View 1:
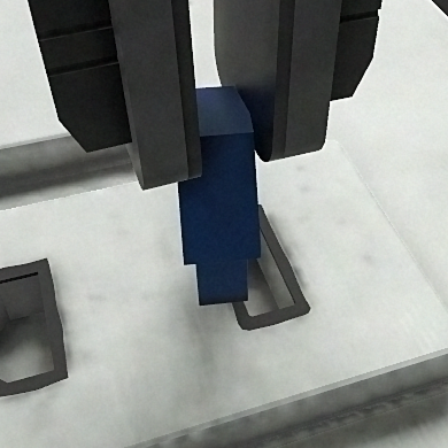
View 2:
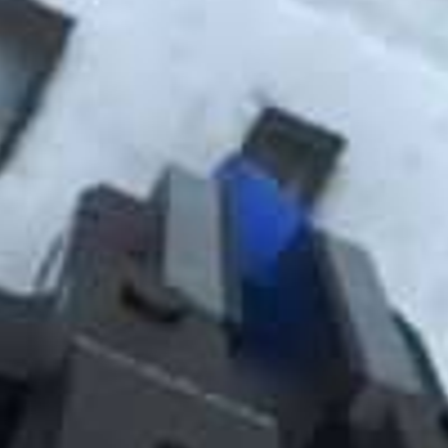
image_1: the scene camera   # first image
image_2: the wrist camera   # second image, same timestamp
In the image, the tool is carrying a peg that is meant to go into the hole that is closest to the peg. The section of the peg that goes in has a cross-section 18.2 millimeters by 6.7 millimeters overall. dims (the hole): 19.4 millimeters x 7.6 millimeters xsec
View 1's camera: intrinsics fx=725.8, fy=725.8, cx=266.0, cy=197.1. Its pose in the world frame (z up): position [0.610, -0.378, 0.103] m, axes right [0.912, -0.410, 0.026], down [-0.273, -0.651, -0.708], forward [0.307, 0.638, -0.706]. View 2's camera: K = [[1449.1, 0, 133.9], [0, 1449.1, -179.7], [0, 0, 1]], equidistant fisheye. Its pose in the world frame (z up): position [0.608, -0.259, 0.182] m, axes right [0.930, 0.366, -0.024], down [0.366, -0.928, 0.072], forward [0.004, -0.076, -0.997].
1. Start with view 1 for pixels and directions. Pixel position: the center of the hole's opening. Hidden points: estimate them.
(252, 263)
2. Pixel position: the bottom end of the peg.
(217, 253)
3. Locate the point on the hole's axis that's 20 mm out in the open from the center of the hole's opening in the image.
(254, 170)
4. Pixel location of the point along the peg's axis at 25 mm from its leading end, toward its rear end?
(211, 116)
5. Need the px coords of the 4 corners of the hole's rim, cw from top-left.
(212, 226), (255, 215), (297, 304), (249, 317)
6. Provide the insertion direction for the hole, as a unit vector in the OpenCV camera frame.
[-0.03, 0.71, 0.71]
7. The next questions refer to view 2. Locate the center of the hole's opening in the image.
(261, 207)
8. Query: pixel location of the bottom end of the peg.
(205, 226)
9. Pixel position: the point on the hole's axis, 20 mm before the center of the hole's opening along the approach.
(272, 267)
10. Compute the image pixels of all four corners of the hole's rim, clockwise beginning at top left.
(270, 126), (326, 152), (252, 285), (197, 260)
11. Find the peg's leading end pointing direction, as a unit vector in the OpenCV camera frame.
[0.02, -0.05, 1.00]
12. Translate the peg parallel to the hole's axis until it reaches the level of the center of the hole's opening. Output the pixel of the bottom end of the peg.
(204, 204)
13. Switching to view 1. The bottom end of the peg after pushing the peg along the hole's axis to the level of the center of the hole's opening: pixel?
(218, 286)
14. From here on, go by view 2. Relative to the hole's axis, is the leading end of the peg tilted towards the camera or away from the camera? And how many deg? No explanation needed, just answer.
Away, 1.1°
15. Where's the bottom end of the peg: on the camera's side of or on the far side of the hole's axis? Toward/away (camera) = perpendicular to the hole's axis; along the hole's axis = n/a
Camera's side
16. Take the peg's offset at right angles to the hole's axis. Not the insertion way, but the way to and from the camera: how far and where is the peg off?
1.3 mm too close to the camera
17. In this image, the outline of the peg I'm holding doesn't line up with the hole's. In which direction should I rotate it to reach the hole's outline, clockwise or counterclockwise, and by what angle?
Counterclockwise, 11.5°.
